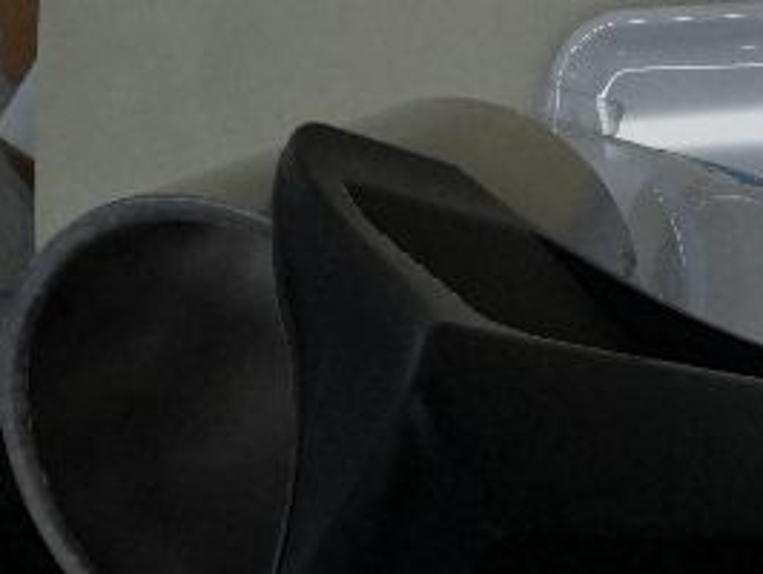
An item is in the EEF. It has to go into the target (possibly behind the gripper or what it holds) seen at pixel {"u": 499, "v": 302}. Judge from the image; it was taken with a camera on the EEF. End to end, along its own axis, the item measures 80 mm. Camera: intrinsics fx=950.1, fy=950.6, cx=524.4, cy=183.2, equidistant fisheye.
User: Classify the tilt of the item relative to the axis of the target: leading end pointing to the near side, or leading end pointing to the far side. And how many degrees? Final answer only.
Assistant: far side, 12 deg
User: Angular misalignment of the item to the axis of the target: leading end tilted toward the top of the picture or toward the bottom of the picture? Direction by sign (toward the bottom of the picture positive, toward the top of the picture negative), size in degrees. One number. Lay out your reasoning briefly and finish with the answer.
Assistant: Leading end at (452,285)
50 mm back along its center line: (331,394)
If it were straight, that would be at (255,304)
The difference has a component of 97.5 px toward the bottom of the picture
At about 7.14 px/mm, that's 97.5 / 7.14 = 13.7 mm
Its back end leans asin(13.7 / 50) = 16° that way, so its leading end points toward the top of the picture
So: -16
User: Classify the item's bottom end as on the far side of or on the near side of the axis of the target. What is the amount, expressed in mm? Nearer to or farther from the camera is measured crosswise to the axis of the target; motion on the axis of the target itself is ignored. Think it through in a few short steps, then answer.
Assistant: Leading end at (452,285), target at (499,302)
Gap along the axis ≈ 18.6 mm
Pushed straight in, it lands at (504,279)
Its miss has a component of 8.8 px to the near side
Scale that way ≈ 4.24 px/mm
Offset = 8.8 / 4.24 = 2.1 mm
So: near side, 2.1 mm
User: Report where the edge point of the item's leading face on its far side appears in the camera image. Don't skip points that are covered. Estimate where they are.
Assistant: (296,314)
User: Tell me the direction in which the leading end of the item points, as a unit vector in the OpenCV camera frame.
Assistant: [0.27, -0.21, 0.94]
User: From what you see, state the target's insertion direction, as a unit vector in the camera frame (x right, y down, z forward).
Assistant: [0.50, 0.03, 0.87]
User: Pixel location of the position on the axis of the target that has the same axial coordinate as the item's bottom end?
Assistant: (446,310)
